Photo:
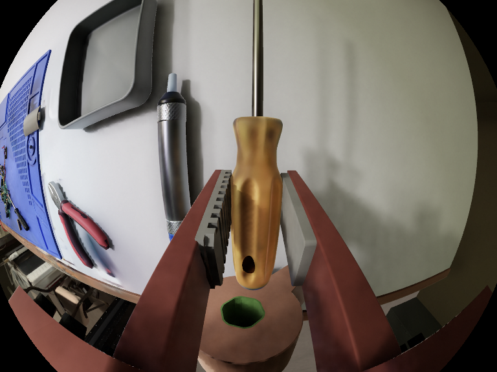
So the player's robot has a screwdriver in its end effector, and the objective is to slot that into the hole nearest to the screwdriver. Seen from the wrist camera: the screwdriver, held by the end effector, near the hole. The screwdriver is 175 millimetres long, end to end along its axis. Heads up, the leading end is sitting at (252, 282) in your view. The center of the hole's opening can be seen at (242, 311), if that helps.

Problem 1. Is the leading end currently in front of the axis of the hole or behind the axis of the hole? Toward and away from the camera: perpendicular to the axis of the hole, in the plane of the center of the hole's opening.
Behind
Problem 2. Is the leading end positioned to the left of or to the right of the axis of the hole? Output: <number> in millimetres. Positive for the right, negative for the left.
5.6
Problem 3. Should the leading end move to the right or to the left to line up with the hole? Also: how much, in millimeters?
5.6 mm left
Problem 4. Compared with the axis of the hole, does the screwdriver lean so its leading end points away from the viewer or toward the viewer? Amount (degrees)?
2.8 deg away
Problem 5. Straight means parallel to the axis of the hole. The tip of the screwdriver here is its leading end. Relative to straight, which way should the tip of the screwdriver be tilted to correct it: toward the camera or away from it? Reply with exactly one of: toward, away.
toward
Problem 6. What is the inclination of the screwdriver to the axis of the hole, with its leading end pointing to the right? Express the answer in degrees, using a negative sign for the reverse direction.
-1.0
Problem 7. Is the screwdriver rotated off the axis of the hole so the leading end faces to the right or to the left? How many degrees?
1.0 deg left
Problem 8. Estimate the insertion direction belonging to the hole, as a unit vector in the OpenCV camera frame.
[0.00, 0.98, 0.21]
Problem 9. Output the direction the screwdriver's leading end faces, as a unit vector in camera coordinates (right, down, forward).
[-0.01, 0.97, 0.26]
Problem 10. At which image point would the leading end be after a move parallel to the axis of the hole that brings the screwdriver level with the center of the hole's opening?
(252, 301)
